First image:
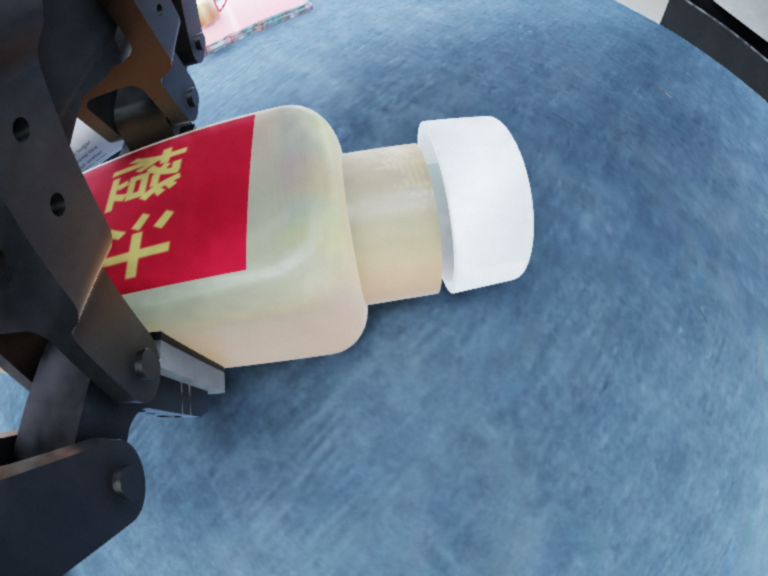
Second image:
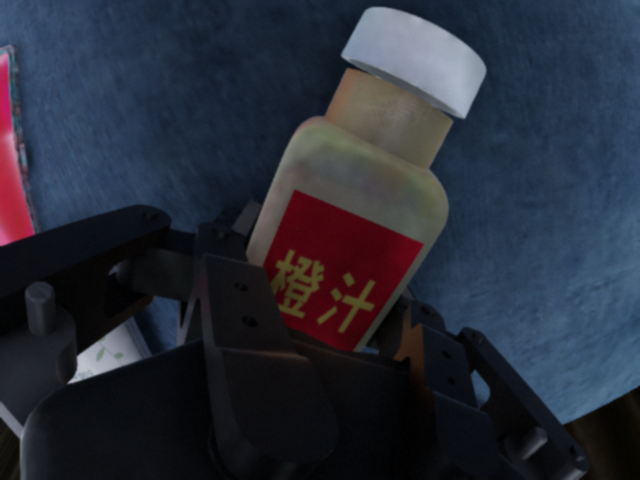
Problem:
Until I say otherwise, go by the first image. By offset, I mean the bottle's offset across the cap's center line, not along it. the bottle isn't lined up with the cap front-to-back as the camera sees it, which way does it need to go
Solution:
forward, toward the camera
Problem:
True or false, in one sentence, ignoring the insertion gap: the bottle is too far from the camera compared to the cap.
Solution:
True, it is too far from the camera.
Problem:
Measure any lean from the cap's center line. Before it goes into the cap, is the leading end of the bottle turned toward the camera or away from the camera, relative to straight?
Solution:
away
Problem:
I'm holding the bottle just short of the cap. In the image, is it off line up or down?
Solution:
down
